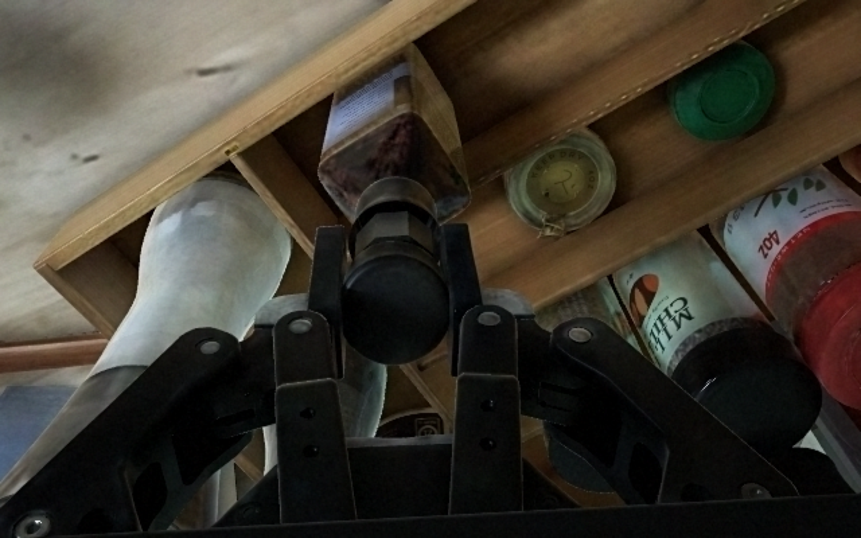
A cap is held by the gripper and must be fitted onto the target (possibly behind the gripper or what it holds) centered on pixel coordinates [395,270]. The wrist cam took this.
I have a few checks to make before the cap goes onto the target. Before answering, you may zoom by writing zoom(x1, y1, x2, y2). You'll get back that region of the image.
zoom(290, 160, 480, 350)
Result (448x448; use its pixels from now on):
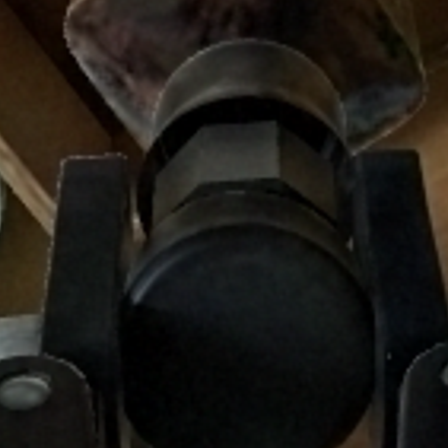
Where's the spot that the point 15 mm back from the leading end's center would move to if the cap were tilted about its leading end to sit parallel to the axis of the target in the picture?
(244, 386)
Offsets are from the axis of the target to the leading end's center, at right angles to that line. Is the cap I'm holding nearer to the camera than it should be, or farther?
It's farther than it should be.
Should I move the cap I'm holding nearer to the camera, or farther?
I should move it nearer.
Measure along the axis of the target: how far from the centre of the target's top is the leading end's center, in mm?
5.9 mm
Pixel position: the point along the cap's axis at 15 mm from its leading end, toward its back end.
(246, 350)
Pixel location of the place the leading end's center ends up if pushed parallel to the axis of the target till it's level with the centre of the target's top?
(244, 281)
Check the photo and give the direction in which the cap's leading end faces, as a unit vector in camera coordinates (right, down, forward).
[-0.06, -0.25, 0.97]
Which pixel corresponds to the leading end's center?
(244, 309)
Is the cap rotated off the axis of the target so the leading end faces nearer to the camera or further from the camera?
further
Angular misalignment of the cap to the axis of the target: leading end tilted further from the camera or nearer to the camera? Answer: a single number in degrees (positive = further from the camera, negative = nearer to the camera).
15.6
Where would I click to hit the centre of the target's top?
(247, 262)
